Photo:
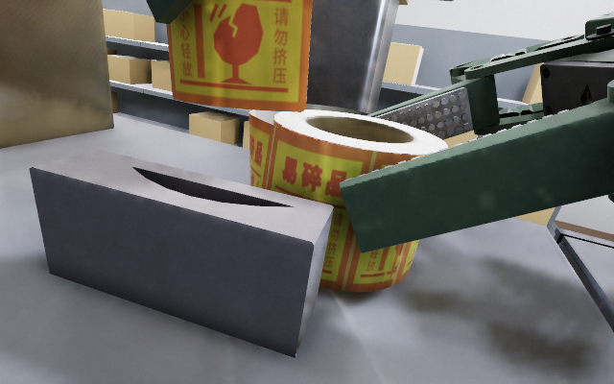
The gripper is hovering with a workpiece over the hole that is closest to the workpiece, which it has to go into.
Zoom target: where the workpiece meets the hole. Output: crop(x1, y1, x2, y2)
crop(70, 0, 410, 340)
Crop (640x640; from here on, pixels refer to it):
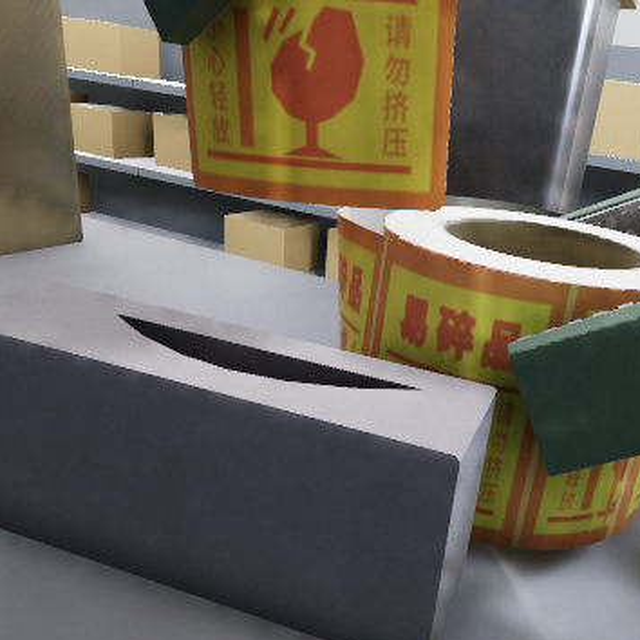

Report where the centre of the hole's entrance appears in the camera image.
(245,359)

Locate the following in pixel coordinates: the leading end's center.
(303,200)

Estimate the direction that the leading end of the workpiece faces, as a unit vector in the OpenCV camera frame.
[-0.06, 0.93, 0.36]

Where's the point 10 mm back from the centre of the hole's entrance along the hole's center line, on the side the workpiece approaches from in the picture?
(246,295)

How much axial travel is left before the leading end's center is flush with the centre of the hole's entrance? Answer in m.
0.019 m

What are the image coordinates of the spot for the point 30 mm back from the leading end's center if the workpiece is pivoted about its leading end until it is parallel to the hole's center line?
(312,17)

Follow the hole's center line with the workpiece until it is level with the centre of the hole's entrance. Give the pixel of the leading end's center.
(298,300)

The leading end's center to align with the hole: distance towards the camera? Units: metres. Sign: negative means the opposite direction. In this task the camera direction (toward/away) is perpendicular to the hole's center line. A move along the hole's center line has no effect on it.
0.029

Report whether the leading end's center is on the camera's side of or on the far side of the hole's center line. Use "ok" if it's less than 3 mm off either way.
Far side

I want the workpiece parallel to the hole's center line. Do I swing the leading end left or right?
Left

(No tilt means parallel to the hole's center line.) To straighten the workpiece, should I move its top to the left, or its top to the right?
Top to the right

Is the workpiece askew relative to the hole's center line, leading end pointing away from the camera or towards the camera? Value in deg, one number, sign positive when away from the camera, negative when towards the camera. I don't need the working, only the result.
-2.4

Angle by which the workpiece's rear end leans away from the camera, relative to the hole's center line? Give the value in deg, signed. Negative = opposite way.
2.4
